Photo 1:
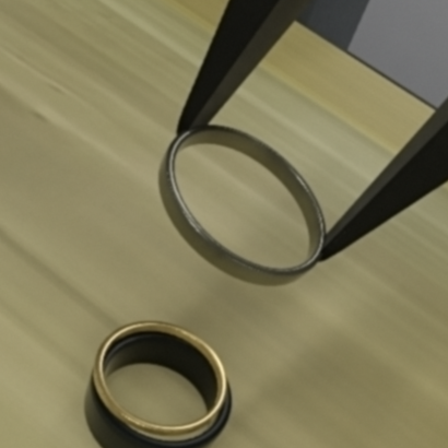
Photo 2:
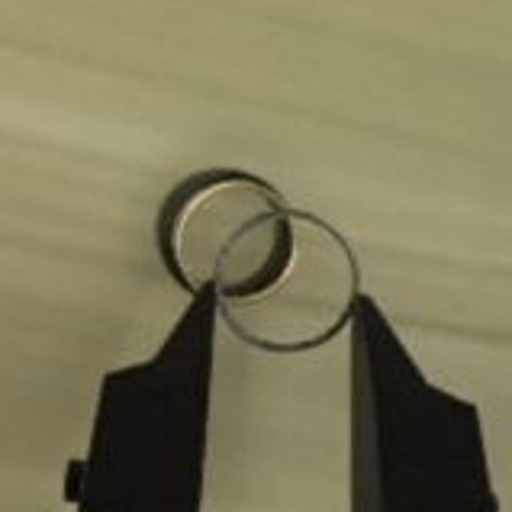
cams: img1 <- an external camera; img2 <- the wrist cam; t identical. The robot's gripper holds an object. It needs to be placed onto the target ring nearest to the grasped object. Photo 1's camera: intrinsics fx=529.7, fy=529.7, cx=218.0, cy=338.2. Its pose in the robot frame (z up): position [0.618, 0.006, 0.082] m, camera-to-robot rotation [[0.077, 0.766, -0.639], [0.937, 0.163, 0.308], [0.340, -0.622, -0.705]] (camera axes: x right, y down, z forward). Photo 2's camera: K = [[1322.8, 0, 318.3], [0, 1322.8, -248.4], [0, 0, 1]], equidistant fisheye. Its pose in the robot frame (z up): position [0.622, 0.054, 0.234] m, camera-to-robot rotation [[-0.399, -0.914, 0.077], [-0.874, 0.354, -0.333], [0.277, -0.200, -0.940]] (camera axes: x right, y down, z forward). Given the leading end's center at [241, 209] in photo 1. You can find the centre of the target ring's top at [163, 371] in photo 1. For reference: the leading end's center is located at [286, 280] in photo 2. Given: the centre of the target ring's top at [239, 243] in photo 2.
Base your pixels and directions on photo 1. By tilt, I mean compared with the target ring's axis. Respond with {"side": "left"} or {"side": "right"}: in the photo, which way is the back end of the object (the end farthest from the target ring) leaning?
{"side": "right"}
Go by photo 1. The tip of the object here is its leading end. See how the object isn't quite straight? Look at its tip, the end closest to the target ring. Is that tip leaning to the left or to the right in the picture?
Left
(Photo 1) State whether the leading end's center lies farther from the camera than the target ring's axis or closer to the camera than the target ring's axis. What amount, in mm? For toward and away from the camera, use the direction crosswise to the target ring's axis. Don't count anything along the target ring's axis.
Farther, 0.3 mm
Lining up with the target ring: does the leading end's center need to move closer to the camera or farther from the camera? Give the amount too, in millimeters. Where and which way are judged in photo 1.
Closer, 0.3 mm
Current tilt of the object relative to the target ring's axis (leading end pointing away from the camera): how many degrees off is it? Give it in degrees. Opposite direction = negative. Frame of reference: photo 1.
7
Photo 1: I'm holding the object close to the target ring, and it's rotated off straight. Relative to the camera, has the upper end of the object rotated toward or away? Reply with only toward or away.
toward
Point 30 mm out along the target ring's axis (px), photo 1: [232, 223]
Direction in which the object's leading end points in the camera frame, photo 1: [-0.48, 0.45, 0.75]
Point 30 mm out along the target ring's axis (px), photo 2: [284, 275]
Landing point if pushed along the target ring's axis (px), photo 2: [237, 245]
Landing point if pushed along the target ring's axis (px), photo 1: [166, 370]
